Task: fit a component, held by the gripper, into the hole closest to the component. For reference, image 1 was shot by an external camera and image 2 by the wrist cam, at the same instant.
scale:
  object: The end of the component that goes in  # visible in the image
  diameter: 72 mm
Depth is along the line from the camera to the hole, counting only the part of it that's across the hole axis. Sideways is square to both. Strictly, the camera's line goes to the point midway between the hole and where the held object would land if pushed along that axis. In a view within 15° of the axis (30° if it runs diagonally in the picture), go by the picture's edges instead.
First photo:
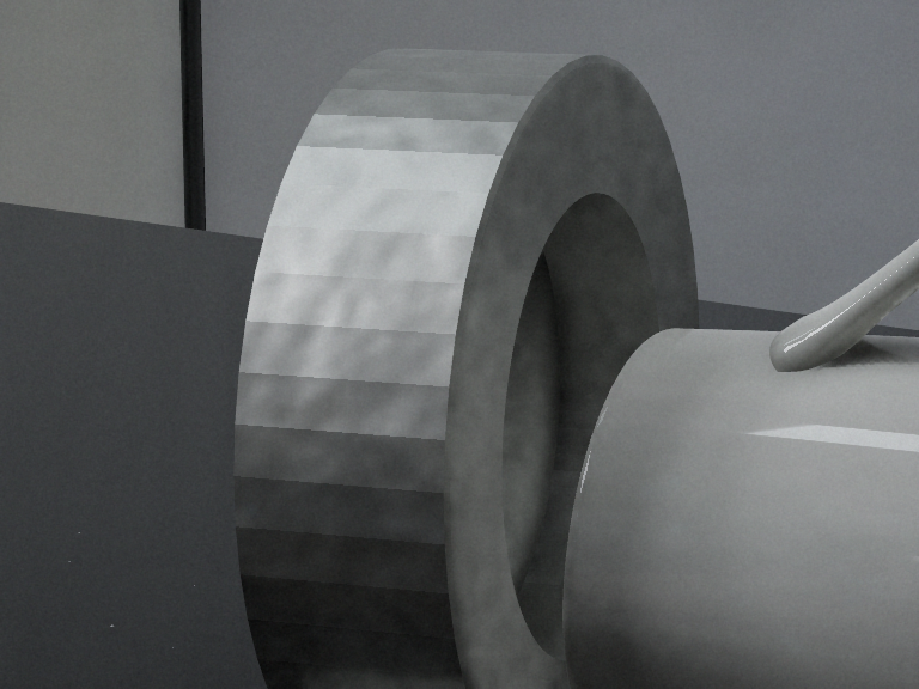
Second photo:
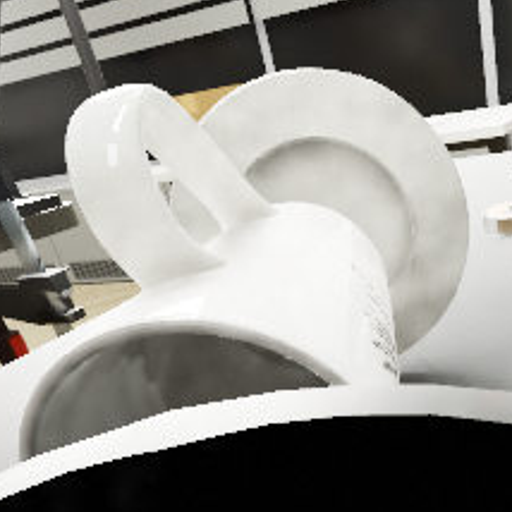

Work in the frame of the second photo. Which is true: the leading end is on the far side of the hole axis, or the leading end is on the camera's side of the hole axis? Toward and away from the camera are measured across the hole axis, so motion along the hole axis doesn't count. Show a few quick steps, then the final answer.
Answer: The second photo: leading end at (302, 289), hole at (321, 239)
The first photo: leading end at (643, 539), hole at (586, 426)
Let g be the gap along the axis, d the offset away from the second photo's camera, and s the offset to the right in the second photo
s ≈ 0.5 mm
In the second photo it looks 21.2 mm out along the axis: 0.24 g + 0.97 d = 21.2
In the first photo it looks 10.5 mm out along the axis: 0.94 g - 0.12 d + 0.31 s = 10.5
Solving: g = 13.4 mm, d = 18.5 mm
Answer: Far side
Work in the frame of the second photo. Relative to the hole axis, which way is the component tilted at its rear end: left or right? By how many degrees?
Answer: 0 deg
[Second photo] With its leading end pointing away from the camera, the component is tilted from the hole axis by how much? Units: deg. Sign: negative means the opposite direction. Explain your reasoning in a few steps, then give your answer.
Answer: If it were straight, the component would be seen about 19° from end-on
It's seen about 23° from end-on
Its rear end leans 23 - 19 = 4° away from the camera, so its leading end points towards the camera
Answer: -4
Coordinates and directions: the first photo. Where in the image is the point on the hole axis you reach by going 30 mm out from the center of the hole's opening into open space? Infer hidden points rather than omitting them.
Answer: (762, 439)
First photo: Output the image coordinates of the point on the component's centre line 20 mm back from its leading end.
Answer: (761, 557)
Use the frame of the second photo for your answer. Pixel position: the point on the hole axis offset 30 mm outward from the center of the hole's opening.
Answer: (314, 258)
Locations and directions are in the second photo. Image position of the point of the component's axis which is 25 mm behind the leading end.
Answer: (292, 314)
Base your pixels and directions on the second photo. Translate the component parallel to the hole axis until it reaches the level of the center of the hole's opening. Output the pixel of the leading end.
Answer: (306, 280)
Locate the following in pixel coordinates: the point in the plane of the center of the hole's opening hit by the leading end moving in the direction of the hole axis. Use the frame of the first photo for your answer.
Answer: (565, 533)
